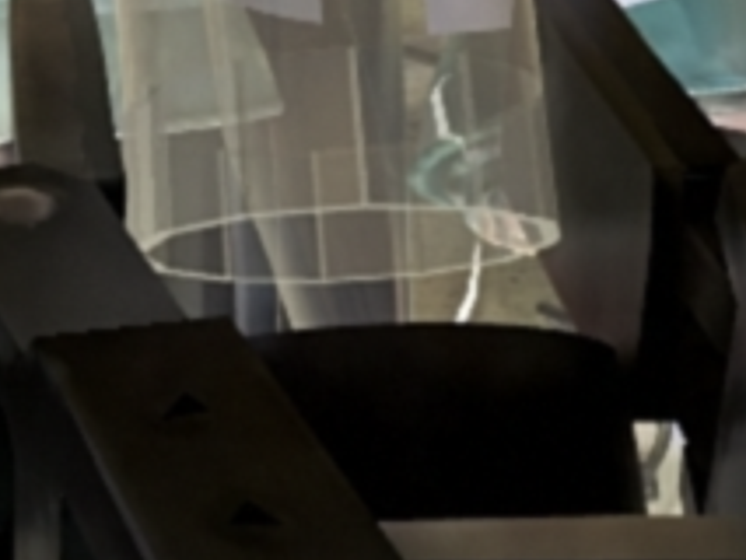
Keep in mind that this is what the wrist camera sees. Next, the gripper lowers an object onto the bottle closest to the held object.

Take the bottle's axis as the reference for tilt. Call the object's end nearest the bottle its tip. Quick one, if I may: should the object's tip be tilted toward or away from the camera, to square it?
Toward
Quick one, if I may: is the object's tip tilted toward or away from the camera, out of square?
Away
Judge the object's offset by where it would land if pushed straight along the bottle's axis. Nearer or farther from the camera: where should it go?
farther
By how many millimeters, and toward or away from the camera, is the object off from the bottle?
3 mm toward the camera.
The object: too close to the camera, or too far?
Too close
